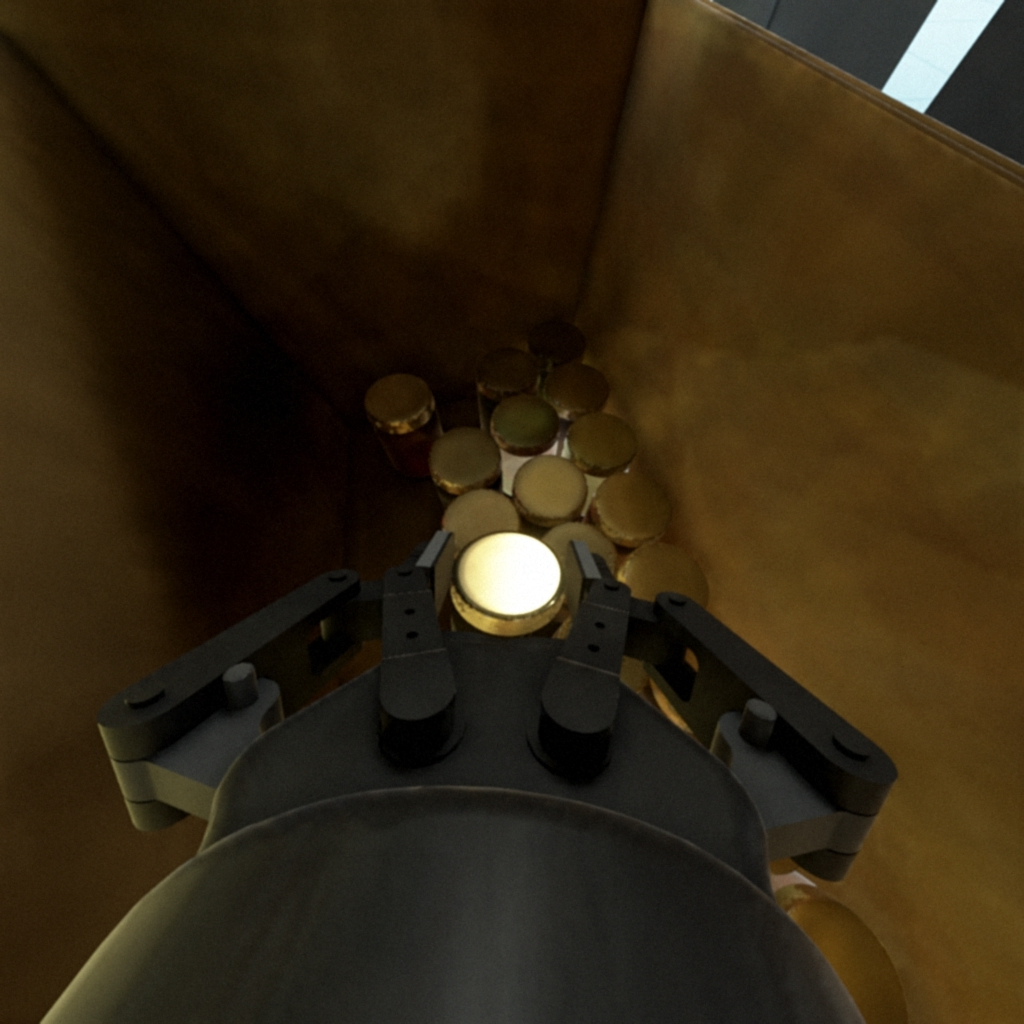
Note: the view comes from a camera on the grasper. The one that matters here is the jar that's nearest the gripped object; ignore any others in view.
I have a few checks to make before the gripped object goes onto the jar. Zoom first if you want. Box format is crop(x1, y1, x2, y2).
crop(390, 450, 620, 680)
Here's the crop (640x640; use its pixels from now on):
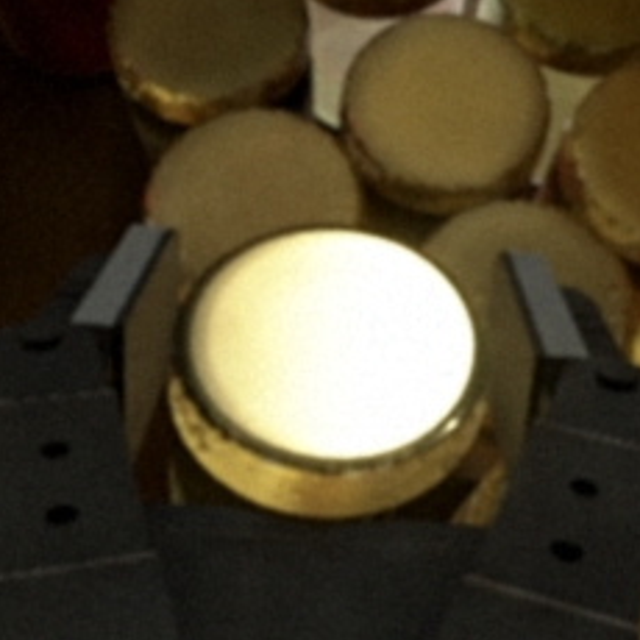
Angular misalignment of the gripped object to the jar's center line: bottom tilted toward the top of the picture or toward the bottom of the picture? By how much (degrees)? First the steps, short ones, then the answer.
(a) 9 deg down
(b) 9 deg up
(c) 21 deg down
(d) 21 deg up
Bottom at (328, 373)
10 mm back along its center line: (330, 335)
If it were straight, that would be at (327, 356)
The difference has a component of 22.7 px toward the top of the picture
At about 6.26 px/mm, that's 22.7 / 6.26 = 3.6 mm
Its top leans asin(3.6 / 10) = 21° that way, so its bottom points toward the bottom of the picture
Final answer: c
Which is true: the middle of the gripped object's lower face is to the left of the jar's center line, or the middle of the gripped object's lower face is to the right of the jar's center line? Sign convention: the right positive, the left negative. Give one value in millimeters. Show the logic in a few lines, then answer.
Bottom at (328, 373), jar at (281, 444)
Gap along the axis ≈ 43.6 mm
Pushed straight on, it lands at (329, 429)
Its miss has a component of 47.8 px to the right
Scale that way ≈ 4.96 px/mm
Offset = 47.8 / 4.96 = 9.6 mm
Final answer: +9.6
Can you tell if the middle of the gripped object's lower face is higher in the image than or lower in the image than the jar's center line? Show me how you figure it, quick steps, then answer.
Bottom at (328, 373), jar at (281, 444)
Gap along the axis ≈ 43.6 mm
Pushed straight on, it lands at (329, 429)
Its miss has a component of 15.3 px toward the top of the picture
Scale that way ≈ 5.03 px/mm
Offset = 15.3 / 5.03 = 3.0 mm
Final answer: higher
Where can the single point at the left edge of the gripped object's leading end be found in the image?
(170, 369)
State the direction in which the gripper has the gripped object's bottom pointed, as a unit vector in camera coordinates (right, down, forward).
[-0.05, 0.73, 0.68]
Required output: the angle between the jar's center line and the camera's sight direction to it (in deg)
11
